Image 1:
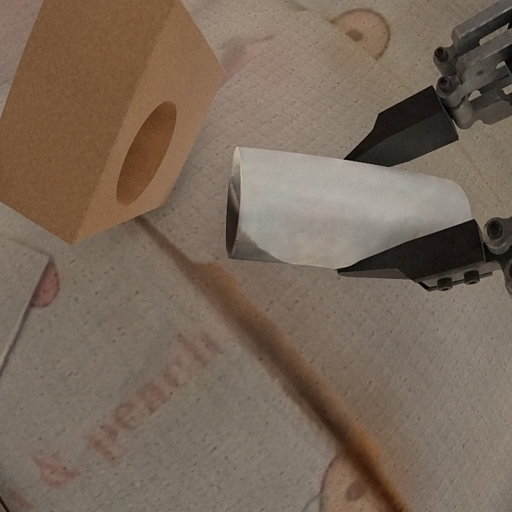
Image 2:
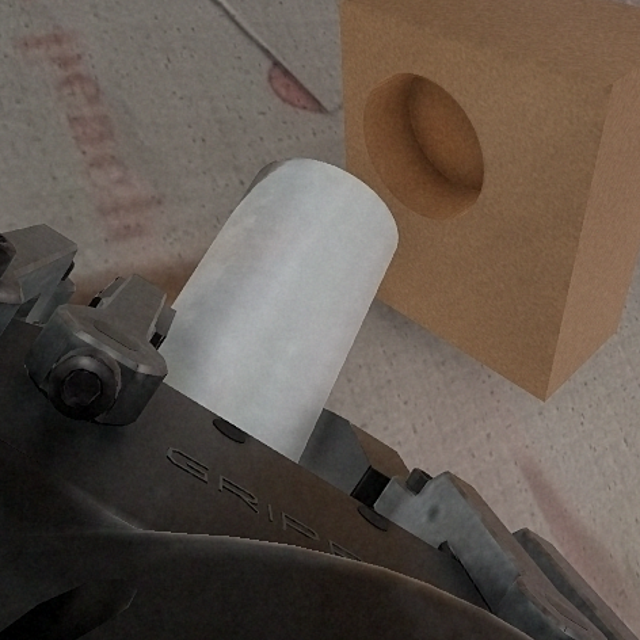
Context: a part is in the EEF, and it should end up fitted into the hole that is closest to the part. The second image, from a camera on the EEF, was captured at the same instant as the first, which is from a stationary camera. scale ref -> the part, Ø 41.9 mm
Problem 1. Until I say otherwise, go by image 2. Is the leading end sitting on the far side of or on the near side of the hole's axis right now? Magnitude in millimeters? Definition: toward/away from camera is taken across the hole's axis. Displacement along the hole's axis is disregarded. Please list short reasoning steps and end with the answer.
Image 2: leading end at (323, 217), hole at (419, 149)
Image 1: leading end at (232, 202), hole at (148, 154)
Let g be the gap along the axis, d the offset away from image 2's camera, and s the offset downward in image 2
s ≈ 2.4 mm
In image 2 it looks 30.4 mm out along the axis: 0.75 g + 0.66 d = 30.4
In image 1 it looks 1.5 mm across the axis (down is positive): 0.63 d - 0.78 s = 1.5
Solving: g = 35.8 mm, d = 5.4 mm
Answer: Far side, 5.4 mm
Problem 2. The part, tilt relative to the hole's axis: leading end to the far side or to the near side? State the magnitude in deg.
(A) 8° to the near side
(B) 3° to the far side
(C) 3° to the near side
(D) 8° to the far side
D
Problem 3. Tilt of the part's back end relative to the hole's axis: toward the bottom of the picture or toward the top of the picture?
Down
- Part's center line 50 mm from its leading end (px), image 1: (353, 215)
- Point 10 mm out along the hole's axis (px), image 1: (171, 166)
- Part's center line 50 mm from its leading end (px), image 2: (239, 371)
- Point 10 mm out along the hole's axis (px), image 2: (395, 163)
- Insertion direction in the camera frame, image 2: [0.72, -0.48, 0.50]
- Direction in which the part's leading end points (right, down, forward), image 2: [0.39, -0.75, 0.53]
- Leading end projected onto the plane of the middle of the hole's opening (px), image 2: (413, 163)
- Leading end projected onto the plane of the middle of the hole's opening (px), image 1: (150, 160)
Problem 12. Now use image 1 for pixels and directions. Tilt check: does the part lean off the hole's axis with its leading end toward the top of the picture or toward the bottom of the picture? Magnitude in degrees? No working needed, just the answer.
Down, 23°
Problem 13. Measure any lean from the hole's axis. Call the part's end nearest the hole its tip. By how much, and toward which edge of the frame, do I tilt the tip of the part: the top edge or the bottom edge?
23° toward the top edge
